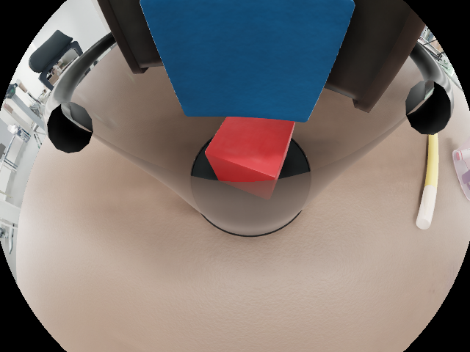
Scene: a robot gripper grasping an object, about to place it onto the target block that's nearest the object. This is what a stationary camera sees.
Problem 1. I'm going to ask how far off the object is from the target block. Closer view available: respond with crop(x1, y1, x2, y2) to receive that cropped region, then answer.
crop(110, 0, 370, 260)
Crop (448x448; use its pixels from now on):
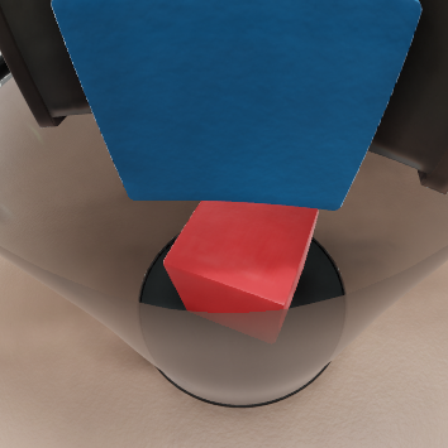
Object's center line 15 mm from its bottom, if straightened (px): (231, 69)

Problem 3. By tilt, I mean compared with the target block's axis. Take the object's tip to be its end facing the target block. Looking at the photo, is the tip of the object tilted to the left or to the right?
To the left.

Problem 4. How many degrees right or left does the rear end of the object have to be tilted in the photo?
4° left.

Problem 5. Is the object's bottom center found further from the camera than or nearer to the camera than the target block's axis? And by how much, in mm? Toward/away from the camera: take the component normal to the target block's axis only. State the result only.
0.6 mm nearer

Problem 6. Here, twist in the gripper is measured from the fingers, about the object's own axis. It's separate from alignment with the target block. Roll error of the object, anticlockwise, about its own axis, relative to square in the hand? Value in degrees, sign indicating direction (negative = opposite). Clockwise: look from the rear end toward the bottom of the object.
11
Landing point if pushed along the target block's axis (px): (243, 232)
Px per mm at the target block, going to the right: 3.6
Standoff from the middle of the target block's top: 30.6 mm
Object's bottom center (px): (237, 139)
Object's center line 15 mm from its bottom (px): (238, 71)

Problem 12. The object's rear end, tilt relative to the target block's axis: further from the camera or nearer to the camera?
Nearer

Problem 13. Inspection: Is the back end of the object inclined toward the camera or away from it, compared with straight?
The back end is inclined 4° toward the camera.
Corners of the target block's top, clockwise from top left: (214, 178), (320, 206), (285, 307), (159, 262)
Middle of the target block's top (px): (244, 231)
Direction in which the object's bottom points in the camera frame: [0.04, 0.34, 0.94]

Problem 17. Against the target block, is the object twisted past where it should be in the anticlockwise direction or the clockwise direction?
anticlockwise

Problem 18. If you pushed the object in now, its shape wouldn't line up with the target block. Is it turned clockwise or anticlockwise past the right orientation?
It's turned anticlockwise past it.
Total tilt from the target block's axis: 6°
